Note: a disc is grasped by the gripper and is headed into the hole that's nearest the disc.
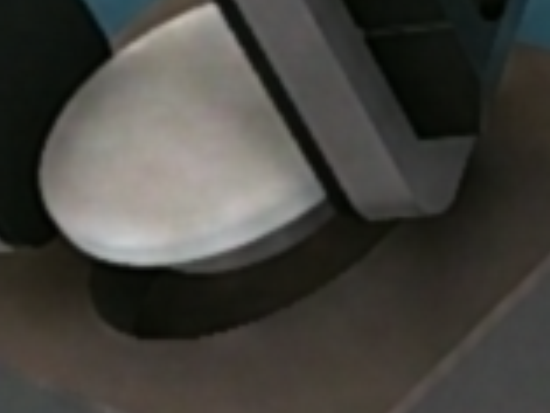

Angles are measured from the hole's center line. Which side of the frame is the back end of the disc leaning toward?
Right
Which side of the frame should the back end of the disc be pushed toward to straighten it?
Left
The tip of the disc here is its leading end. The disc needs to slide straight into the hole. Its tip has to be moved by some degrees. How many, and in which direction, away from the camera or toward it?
4 degrees, toward the camera.
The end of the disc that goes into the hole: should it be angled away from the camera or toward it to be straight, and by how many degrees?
Toward the camera, 4°
